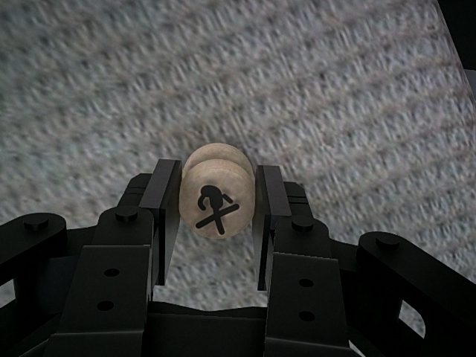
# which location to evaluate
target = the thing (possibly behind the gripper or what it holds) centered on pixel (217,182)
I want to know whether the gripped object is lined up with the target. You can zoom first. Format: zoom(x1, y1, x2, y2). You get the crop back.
zoom(140, 90, 290, 240)
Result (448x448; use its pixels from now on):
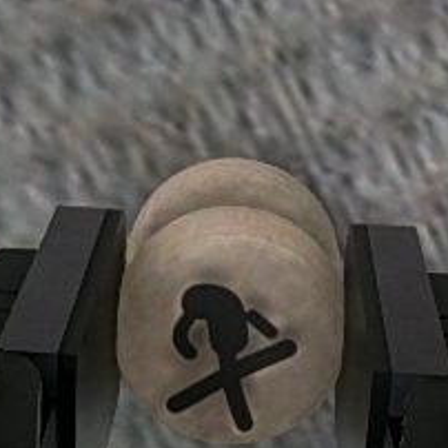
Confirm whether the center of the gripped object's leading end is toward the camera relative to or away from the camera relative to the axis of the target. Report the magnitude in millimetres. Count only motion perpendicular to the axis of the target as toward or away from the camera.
away, 0.3 mm
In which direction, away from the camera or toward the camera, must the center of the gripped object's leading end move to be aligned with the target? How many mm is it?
toward, 0.3 mm
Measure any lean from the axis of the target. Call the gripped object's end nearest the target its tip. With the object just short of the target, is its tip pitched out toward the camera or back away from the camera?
Out toward the camera
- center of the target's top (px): [231, 276]
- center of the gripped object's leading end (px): [232, 304]
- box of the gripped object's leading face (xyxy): [124, 201, 342, 401]
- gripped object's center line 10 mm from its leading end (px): [229, 344]
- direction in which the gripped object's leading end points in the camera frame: [-0.01, -0.38, 0.92]
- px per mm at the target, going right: 8.7
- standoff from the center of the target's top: 10.3 mm
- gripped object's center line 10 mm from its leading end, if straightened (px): [230, 332]
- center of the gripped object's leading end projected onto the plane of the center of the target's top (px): [234, 279]
